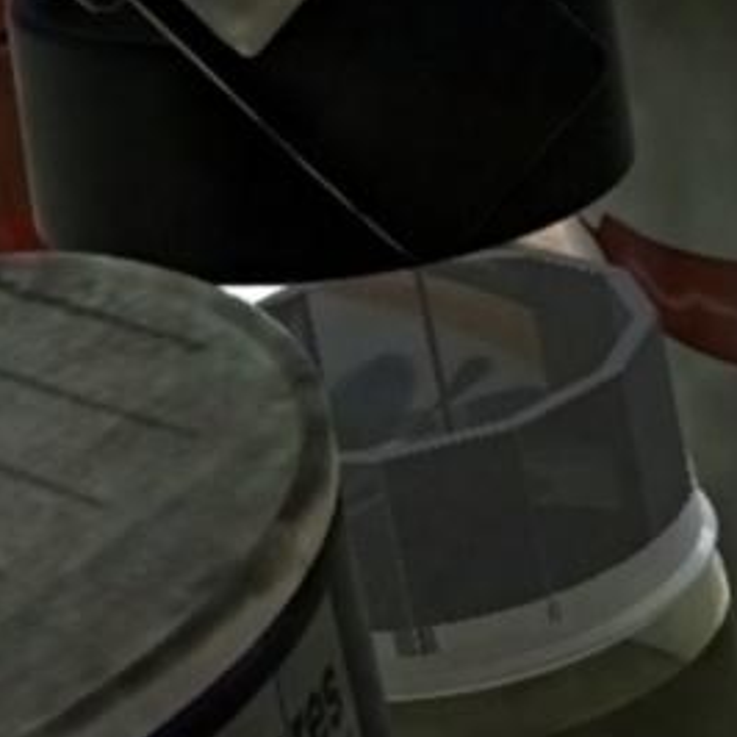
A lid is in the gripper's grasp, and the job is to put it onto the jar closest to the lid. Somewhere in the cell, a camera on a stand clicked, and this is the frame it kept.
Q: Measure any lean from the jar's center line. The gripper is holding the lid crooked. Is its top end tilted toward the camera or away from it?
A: away
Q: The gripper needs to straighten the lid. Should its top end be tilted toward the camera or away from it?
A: toward
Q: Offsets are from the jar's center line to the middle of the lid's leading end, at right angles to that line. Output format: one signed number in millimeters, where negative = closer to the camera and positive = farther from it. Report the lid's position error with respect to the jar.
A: -1.2
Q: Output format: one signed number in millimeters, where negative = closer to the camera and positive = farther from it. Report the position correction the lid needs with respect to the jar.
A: 1.2
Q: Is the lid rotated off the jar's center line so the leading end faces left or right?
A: left
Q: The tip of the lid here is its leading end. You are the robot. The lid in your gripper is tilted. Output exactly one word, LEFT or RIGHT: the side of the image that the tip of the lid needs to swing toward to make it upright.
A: RIGHT
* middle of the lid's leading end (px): (334, 182)
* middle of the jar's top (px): (397, 347)
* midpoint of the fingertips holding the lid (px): (402, 83)
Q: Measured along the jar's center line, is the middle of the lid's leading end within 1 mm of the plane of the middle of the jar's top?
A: no
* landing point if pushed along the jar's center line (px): (372, 358)
